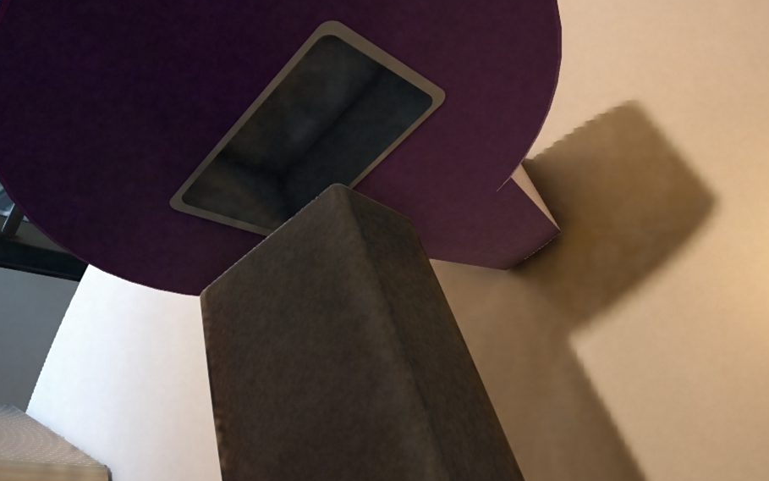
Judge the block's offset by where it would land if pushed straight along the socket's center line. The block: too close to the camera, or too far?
Too far
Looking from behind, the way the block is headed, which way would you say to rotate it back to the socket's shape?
Counterclockwise.
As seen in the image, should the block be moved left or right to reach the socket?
Right
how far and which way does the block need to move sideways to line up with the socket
6.8 mm right
